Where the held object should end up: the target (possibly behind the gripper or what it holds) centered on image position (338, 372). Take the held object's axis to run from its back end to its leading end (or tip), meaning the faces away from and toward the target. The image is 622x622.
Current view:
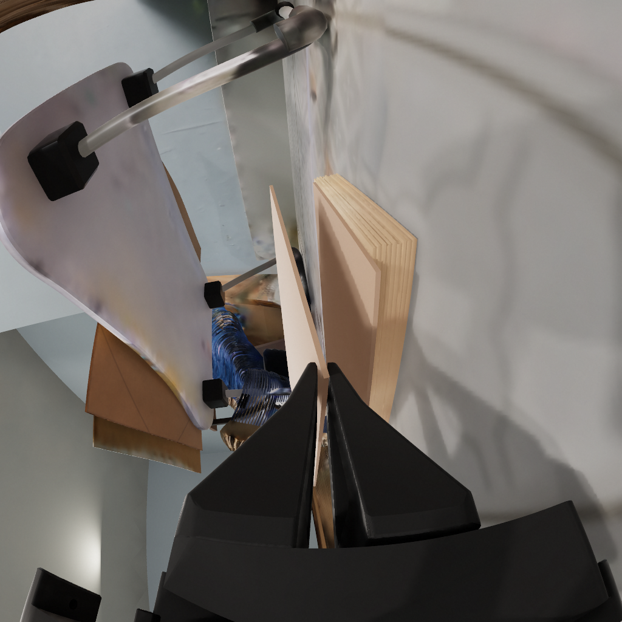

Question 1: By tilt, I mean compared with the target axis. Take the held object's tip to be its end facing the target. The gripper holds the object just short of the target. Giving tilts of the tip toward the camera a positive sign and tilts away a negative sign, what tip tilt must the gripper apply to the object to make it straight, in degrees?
+4°
